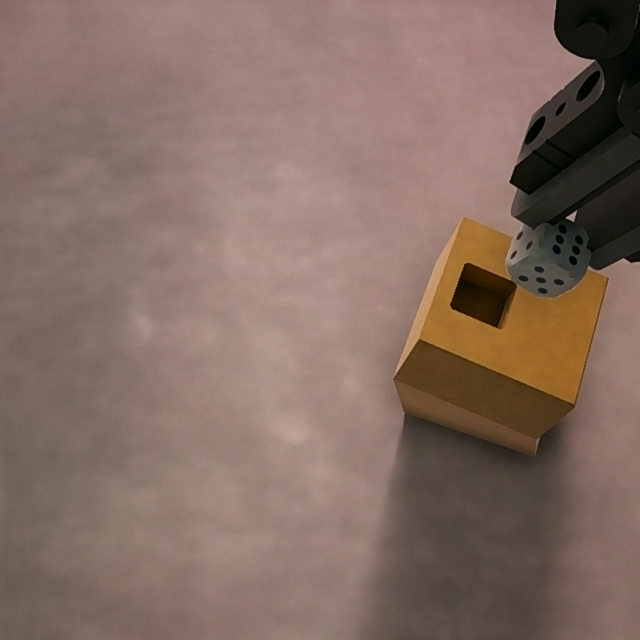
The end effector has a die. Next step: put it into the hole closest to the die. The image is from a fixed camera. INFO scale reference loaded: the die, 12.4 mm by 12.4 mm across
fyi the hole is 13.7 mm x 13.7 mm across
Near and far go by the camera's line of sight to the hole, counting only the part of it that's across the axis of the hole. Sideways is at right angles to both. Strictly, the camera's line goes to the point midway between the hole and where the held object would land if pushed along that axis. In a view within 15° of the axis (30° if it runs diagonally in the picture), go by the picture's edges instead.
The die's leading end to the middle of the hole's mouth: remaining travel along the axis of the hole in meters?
0.0249 m

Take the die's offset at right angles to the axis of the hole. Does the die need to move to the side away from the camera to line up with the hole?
Yes

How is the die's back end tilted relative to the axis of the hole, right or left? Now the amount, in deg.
Right, 15.2 deg

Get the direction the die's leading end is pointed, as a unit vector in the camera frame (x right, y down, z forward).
[-0.42, 0.31, 0.85]

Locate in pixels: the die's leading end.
(529, 266)

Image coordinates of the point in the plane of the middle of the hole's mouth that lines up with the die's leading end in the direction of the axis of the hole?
(490, 317)

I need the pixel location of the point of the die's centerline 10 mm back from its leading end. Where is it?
(560, 249)

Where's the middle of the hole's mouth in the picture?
(484, 295)

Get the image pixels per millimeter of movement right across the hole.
4.3

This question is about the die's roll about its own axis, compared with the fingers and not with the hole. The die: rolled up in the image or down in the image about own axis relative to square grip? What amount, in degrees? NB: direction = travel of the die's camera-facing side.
Up, 0.1 deg

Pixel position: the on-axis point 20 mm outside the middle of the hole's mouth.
(514, 254)

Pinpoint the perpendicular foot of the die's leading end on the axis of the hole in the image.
(522, 242)

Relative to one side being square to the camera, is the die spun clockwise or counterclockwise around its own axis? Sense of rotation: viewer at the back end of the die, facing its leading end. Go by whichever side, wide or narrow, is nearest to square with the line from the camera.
Counterclockwise
